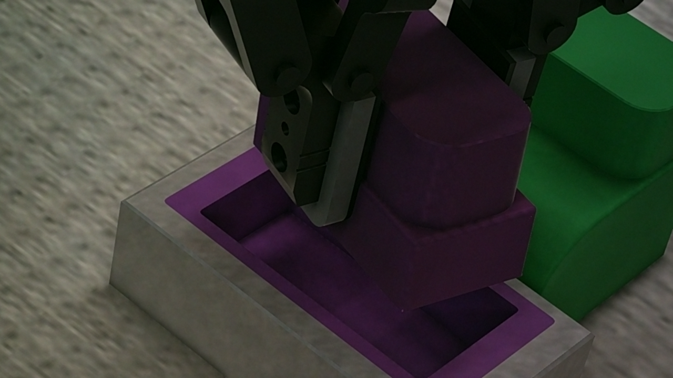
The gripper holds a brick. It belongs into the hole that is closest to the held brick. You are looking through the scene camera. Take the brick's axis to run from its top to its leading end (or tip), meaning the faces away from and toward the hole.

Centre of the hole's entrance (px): (358, 260)
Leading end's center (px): (383, 207)
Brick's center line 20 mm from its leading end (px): (397, 133)
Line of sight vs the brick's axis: 53°
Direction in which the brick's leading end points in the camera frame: [-0.13, 0.79, 0.60]
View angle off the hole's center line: 47°
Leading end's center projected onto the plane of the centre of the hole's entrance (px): (370, 261)
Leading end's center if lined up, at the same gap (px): (371, 206)
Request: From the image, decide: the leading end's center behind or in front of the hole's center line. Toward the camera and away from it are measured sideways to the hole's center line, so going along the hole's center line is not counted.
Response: Behind
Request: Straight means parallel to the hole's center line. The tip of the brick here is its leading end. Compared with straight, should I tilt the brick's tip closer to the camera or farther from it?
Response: Farther from the camera.
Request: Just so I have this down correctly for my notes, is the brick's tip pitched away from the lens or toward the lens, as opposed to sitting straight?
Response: Toward
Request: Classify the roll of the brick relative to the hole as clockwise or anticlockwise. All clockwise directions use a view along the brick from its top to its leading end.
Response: Clockwise
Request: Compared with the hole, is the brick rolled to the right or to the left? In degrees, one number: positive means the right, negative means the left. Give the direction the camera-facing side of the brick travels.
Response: -17
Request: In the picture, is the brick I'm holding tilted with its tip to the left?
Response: No
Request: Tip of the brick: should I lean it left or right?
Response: Left.
